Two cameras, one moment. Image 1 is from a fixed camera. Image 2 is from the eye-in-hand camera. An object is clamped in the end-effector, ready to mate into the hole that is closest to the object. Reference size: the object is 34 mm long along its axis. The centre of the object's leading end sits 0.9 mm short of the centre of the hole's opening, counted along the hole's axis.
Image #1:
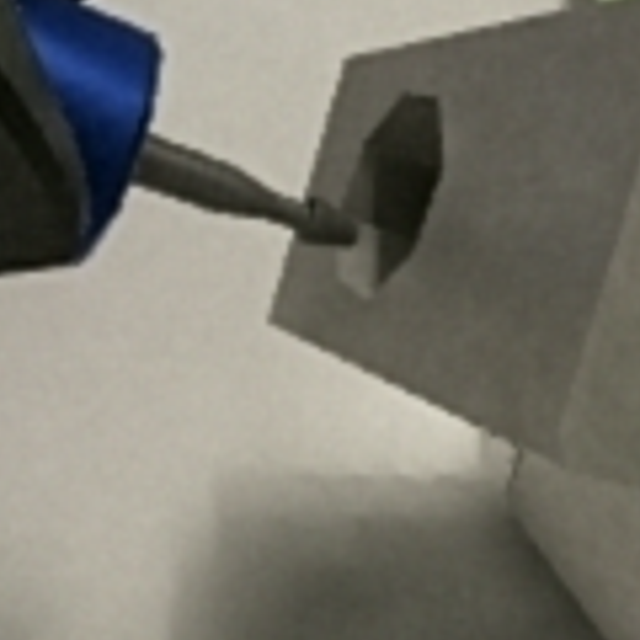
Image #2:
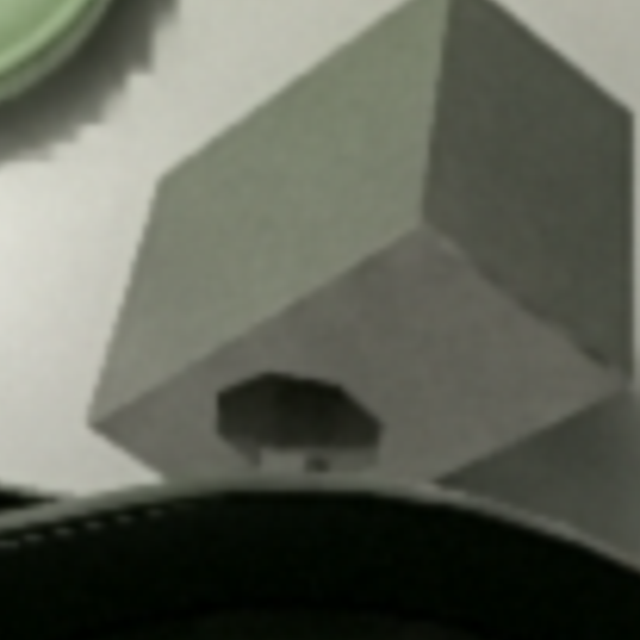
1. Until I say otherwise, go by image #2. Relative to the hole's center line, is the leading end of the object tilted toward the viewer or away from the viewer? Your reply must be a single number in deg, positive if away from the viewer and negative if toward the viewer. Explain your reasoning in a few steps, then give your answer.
If it were straight, the object would be seen about 56° from end-on
It's seen about 55° from end-on
Its rear end leans 56 - 55 = 1° toward the viewer, so its leading end points away from the viewer
So: 1
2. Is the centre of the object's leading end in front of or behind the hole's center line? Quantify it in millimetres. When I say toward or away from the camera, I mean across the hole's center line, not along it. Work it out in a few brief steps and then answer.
Image #2: leading end at [317, 461], hole at [297, 428]
Image #1: leading end at [355, 236], hole at [386, 193]
Let g be the gap along the axis, d the offset away from image #2's camera, and s the offset to the right in image #2
s ≈ 2.5 mm
In image #2 it looks 2.6 mm out along the axis: 0.83 g + 0.56 d = 2.6
In image #1 it looks 4.0 mm across the axis (down is positive): 0.66 d + 0.75 s = 4.0
Solving: g = 1.0 mm, d = 3.2 mm
So: 3.2 mm behind
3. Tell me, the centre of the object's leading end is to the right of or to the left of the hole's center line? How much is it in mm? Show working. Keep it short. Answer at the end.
Leading end at [317, 461], hole at [297, 428]
Gap along the axis ≈ 0.9 mm
Pushed straight in, it lands at [318, 453]
Its miss has a component of 25.0 px to the right
Scale that way ≈ 10.2 px/mm
Offset = 25.0 / 10.2 = 2.5 mm
So: 2.5 mm right
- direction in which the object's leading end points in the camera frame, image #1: [0.86, 0.28, 0.43]
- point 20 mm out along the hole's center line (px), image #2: [261, 622]
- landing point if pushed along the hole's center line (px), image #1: [365, 240]
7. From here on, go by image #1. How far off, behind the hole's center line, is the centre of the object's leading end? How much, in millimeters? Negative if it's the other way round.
1.0
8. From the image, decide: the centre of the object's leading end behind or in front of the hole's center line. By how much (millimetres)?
1.0 mm behind
